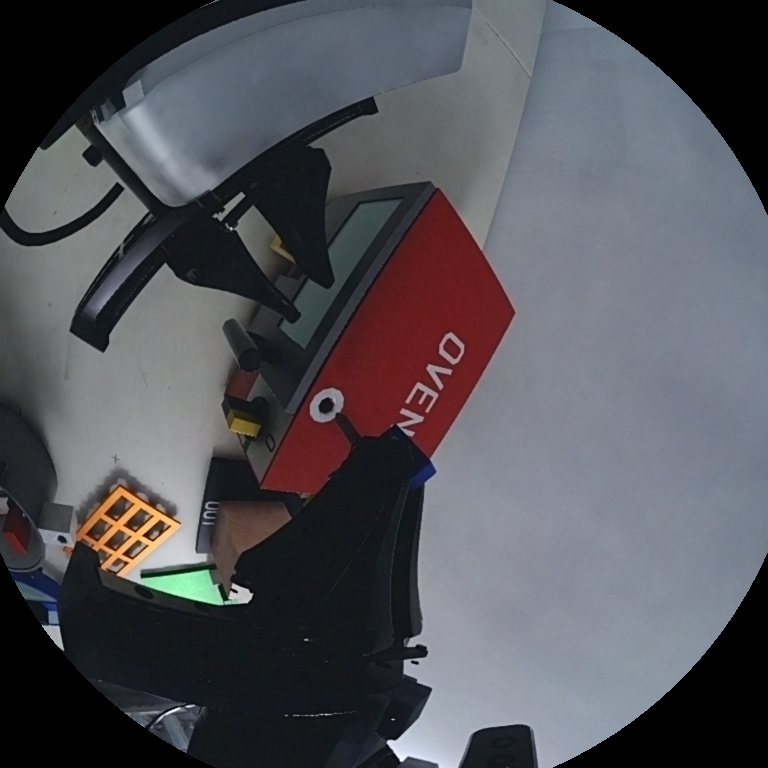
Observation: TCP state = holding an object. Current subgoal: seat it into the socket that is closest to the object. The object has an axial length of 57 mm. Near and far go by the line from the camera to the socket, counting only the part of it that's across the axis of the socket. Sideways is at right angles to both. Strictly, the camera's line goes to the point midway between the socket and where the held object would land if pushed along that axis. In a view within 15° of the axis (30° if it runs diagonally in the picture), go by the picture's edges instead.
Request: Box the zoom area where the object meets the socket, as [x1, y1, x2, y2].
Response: [300, 380, 400, 480]
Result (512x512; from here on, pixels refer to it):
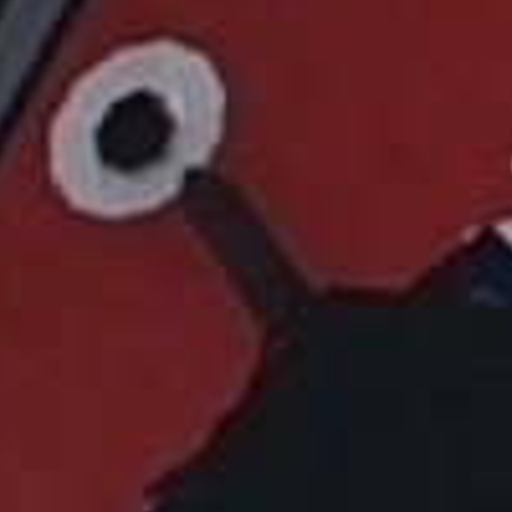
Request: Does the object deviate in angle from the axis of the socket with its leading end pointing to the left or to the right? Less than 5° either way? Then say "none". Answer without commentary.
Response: right
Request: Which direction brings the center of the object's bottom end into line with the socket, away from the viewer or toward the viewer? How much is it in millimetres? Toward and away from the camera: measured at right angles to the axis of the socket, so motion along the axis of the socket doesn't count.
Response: away, 0.4 mm
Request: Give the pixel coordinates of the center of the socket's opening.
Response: x=138, y=131
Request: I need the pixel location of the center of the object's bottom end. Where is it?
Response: x=190, y=173
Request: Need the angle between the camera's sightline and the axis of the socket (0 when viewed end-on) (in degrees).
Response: 40.9°
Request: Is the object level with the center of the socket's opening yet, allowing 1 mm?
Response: no
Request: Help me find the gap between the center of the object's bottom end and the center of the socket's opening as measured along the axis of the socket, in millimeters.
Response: 10.3 mm
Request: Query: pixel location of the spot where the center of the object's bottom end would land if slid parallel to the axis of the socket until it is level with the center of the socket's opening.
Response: x=142, y=124
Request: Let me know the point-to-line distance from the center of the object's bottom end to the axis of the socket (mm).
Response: 0.9 mm
